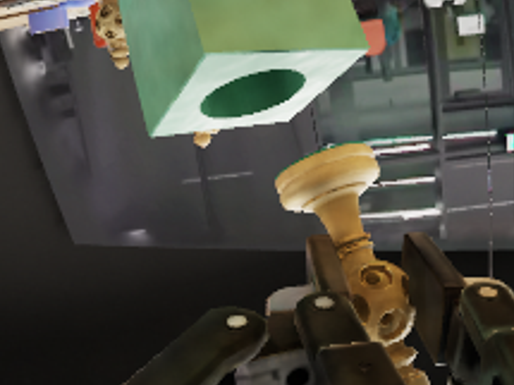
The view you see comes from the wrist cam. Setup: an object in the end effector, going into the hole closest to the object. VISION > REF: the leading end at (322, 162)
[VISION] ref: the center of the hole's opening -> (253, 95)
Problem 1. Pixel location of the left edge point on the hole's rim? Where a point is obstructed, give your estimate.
(200, 113)

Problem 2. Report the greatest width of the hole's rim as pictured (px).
110 px

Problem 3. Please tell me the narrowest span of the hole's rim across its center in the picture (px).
40 px

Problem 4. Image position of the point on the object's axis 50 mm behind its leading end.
(379, 325)

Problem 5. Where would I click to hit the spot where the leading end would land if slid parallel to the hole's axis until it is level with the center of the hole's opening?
(295, 80)

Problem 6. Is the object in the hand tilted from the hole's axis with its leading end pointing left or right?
left

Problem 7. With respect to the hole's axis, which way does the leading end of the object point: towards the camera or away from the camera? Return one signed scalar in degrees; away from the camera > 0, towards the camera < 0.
3

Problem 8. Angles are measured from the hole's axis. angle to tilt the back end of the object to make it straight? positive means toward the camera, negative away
-3°

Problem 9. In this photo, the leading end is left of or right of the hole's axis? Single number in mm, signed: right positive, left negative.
14

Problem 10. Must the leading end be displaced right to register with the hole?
no
